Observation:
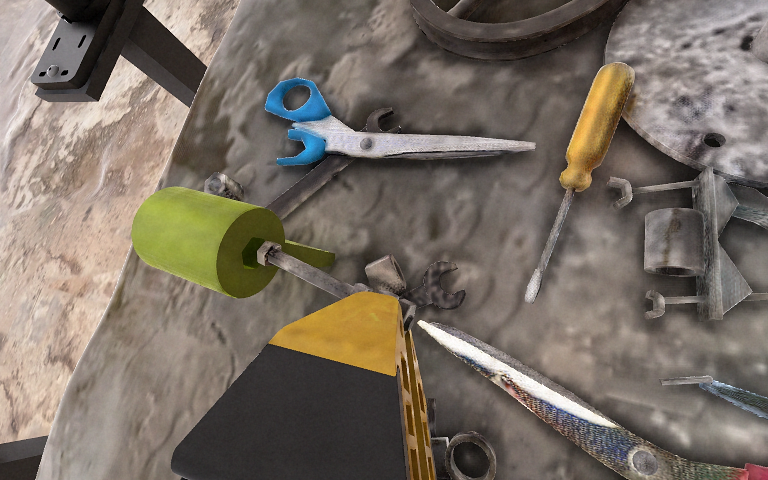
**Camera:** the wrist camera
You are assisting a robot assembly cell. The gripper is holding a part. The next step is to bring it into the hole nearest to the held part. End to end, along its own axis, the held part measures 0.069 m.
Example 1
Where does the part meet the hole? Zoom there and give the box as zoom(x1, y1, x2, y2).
zoom(230, 200, 370, 340)
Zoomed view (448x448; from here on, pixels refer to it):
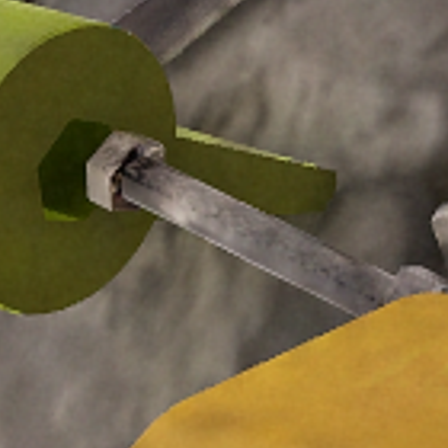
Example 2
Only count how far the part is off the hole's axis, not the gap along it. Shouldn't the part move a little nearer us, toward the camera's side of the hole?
No
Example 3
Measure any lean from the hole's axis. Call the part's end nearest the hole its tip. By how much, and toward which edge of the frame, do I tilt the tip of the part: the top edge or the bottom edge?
7.6° toward the bottom edge
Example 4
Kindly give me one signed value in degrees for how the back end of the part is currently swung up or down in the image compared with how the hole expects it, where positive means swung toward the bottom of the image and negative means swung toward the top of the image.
+7.6°
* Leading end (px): (115, 166)
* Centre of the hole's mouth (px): (78, 170)
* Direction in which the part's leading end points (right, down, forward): [-0.86, -0.35, 0.38]
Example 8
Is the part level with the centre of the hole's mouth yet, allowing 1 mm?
No
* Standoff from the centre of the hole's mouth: 8.0 mm
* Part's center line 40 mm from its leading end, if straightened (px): (379, 247)
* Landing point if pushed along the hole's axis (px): (69, 152)
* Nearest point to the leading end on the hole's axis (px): (124, 185)
